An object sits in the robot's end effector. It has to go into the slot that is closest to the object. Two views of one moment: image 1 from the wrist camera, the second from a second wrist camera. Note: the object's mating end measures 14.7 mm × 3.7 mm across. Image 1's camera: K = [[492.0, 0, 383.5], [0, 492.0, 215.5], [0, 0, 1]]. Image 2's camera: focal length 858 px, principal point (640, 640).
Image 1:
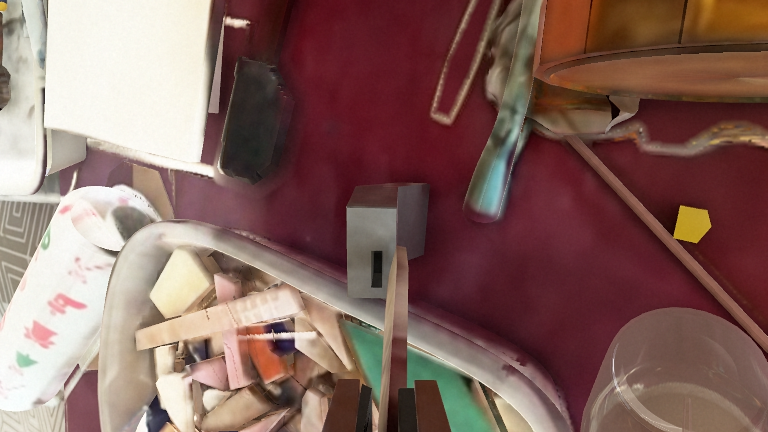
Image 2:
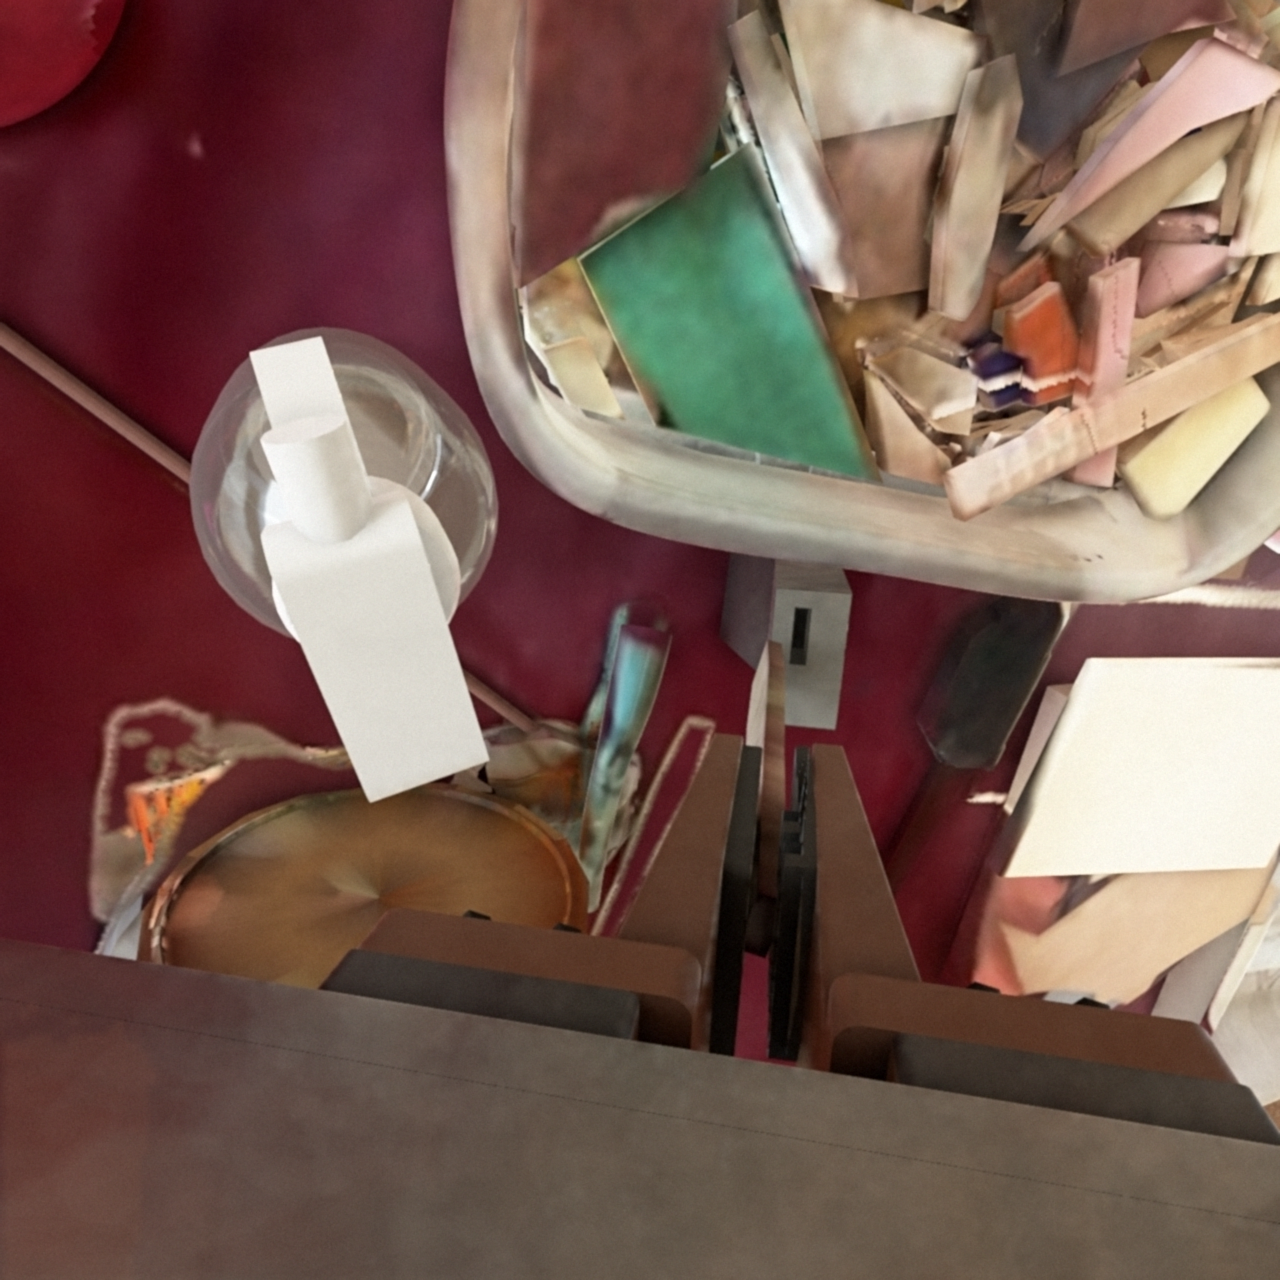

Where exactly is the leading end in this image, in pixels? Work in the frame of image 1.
(397, 261)
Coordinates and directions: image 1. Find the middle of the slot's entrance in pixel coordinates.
(376, 269)
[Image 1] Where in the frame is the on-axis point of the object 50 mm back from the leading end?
(395, 326)
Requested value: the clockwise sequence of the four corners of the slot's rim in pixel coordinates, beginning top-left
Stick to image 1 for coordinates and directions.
(371, 250), (382, 250), (382, 287), (371, 287)
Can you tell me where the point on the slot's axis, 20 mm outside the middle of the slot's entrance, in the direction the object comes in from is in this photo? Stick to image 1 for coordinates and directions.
(373, 290)
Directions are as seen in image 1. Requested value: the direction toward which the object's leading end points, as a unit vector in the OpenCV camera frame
[0.04, -0.27, 0.96]
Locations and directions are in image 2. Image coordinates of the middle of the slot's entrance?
(800, 636)
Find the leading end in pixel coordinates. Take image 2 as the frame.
(767, 663)
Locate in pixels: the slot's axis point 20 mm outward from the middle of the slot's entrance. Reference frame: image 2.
(803, 659)
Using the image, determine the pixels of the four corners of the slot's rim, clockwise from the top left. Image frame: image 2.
(794, 607), (812, 608), (805, 665), (789, 664)
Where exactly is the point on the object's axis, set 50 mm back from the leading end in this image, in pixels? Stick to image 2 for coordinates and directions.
(765, 734)
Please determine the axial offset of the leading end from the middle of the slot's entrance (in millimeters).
6.7 mm
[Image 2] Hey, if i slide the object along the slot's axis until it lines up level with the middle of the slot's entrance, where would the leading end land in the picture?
(767, 655)
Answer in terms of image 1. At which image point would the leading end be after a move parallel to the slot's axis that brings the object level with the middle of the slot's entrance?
(397, 255)
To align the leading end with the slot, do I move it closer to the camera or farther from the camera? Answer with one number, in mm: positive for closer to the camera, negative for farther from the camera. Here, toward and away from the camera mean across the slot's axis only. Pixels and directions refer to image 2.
4.8
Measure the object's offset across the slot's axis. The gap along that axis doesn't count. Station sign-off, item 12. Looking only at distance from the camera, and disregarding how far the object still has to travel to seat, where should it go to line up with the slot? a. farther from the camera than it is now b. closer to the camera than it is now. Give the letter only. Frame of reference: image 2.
b
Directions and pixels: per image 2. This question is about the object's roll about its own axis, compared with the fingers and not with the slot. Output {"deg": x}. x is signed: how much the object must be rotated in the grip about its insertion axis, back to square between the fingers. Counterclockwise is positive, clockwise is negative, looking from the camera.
{"deg": 13}
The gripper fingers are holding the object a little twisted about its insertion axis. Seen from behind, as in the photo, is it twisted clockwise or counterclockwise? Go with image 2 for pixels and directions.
Clockwise
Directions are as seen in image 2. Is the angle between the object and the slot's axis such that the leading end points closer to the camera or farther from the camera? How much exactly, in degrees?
farther, 1 deg
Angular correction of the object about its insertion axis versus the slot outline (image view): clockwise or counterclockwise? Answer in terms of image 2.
counterclockwise
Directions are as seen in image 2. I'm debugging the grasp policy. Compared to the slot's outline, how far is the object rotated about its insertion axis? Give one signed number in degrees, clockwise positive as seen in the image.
13°
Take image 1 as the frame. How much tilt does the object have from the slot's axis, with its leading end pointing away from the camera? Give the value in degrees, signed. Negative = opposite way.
-1
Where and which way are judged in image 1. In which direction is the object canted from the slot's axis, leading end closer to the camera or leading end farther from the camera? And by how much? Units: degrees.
closer, 1 deg
